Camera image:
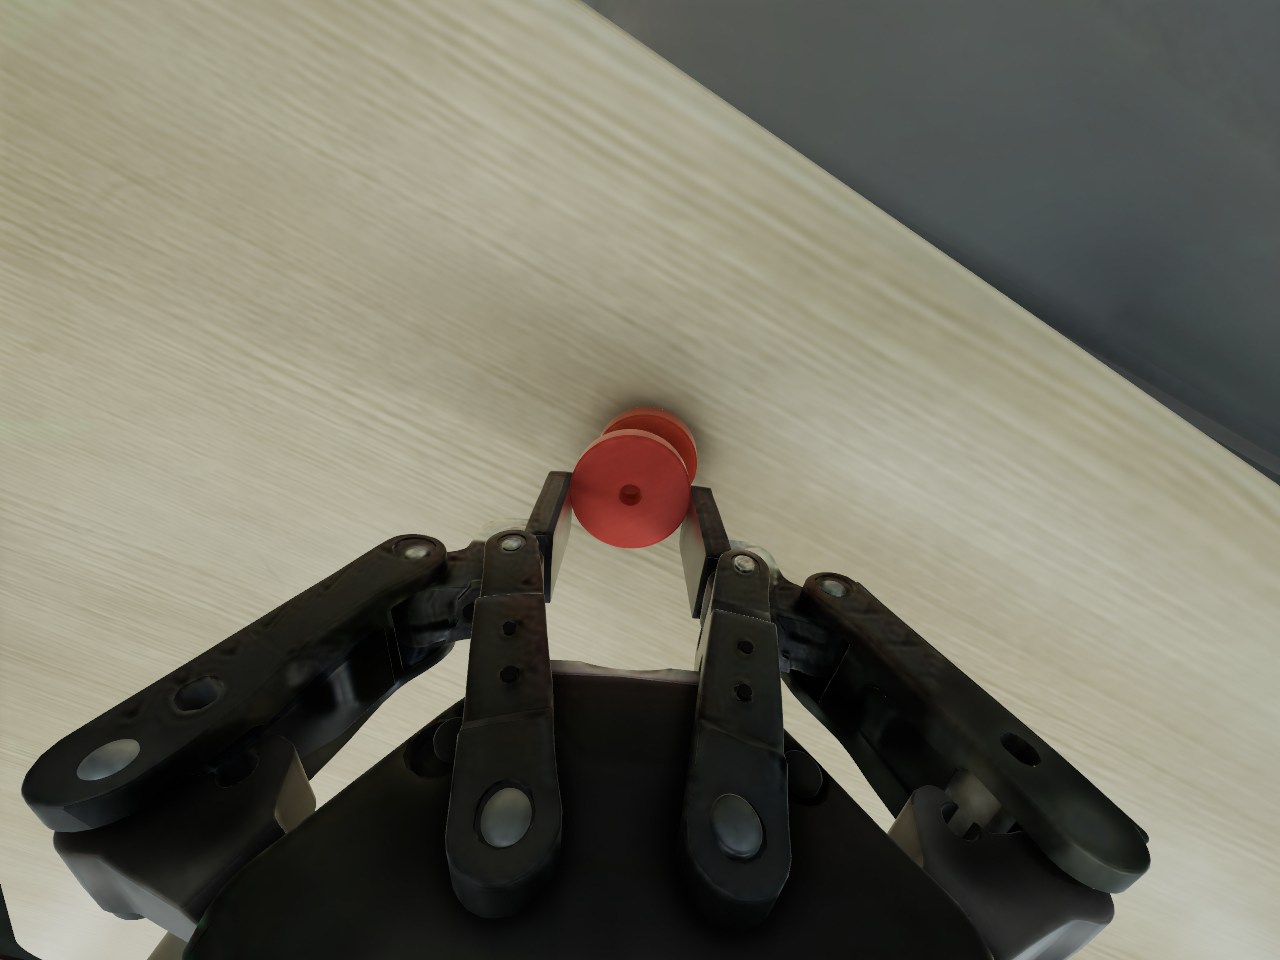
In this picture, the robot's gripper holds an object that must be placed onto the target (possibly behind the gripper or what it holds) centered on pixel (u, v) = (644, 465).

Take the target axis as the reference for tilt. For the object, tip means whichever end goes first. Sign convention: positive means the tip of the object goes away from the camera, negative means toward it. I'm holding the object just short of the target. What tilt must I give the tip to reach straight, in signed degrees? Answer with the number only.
-9
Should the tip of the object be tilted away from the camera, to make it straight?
No
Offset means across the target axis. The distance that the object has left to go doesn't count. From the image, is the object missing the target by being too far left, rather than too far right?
Yes
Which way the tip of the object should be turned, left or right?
It should be turned to the right.
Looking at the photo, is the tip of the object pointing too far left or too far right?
It's pointing too far left.
